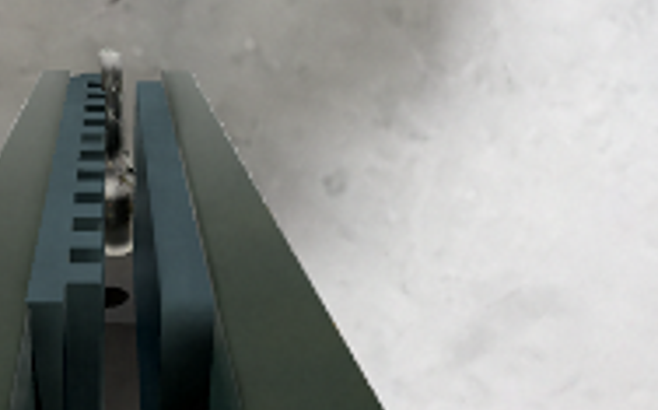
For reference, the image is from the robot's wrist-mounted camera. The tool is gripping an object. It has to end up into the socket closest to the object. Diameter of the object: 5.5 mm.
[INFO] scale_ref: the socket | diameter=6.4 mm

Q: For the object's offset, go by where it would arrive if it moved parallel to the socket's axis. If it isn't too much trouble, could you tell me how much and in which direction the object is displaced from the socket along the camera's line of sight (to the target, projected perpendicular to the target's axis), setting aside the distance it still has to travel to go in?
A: 7.0 mm toward the camera
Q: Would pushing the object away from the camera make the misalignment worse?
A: No
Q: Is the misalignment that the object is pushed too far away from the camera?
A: No
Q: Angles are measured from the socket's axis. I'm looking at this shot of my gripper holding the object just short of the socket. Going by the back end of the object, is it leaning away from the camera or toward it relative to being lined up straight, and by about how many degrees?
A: Toward the camera, 20°
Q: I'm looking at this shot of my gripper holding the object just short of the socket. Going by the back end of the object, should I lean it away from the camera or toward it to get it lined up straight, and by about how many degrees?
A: Away from the camera, 20°
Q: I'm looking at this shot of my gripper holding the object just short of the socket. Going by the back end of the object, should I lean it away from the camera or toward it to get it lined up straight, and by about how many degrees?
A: Away from the camera, 20°
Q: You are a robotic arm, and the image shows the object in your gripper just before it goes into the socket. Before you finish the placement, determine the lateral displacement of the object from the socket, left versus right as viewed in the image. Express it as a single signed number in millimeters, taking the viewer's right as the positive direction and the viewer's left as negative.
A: +1.6 mm
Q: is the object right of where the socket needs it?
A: yes
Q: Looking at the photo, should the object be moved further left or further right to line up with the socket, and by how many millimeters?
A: Further left, 1.6 mm
